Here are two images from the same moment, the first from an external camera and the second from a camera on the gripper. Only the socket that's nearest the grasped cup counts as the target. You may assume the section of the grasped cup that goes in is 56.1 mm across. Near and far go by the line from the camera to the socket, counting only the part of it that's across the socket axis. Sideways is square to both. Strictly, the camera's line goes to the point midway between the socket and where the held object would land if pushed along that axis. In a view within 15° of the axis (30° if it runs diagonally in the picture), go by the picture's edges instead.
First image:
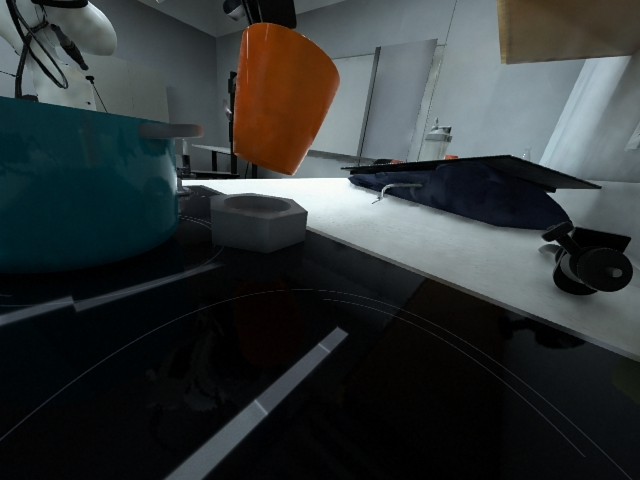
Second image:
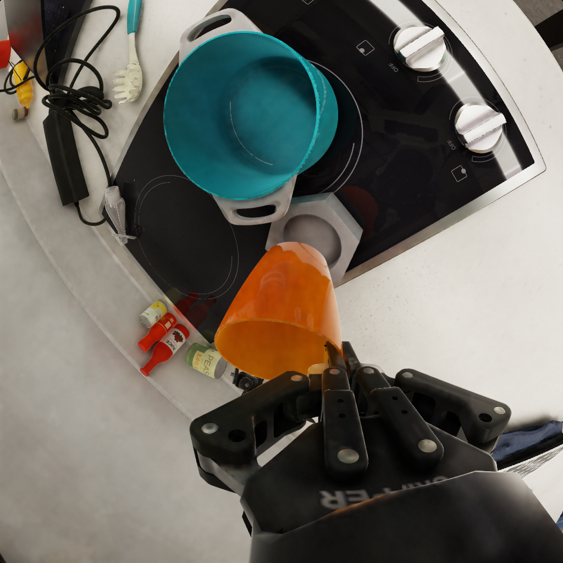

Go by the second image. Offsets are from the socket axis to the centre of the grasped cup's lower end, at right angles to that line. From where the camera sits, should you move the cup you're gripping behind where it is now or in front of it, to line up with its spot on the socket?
In front
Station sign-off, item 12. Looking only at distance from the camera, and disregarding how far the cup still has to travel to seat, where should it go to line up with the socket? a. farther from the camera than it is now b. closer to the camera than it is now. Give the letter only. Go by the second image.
b
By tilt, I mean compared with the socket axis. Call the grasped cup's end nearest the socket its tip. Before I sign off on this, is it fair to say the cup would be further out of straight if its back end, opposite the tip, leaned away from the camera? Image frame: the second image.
Yes
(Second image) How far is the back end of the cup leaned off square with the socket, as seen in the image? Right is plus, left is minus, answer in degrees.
16°
